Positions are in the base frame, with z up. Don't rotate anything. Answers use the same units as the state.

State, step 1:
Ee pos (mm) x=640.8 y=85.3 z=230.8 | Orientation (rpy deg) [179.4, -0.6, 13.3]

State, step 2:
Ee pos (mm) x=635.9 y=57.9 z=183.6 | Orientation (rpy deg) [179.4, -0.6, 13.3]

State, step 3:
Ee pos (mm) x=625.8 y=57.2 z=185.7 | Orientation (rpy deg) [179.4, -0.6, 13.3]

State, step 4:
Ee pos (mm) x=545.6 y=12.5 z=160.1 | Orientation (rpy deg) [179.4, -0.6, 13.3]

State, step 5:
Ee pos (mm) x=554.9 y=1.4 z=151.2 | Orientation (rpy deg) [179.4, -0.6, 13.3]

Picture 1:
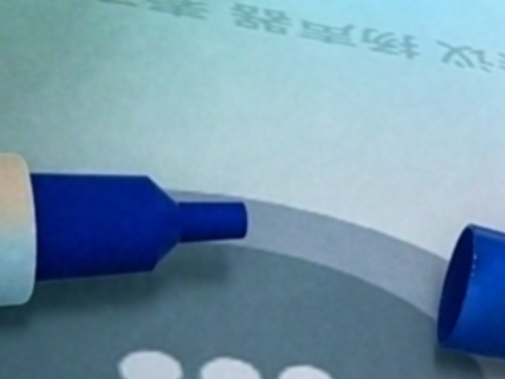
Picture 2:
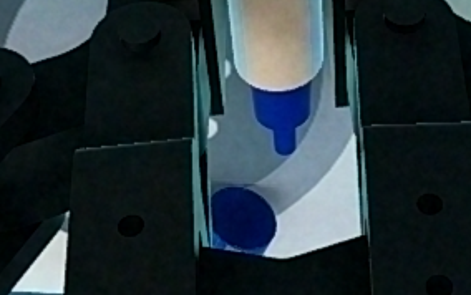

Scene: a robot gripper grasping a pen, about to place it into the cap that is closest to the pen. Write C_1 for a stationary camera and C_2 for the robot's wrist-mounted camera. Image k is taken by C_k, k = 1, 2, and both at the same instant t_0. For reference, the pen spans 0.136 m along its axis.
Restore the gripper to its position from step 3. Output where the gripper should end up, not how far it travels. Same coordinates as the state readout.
x=625.8 y=57.2 z=185.7
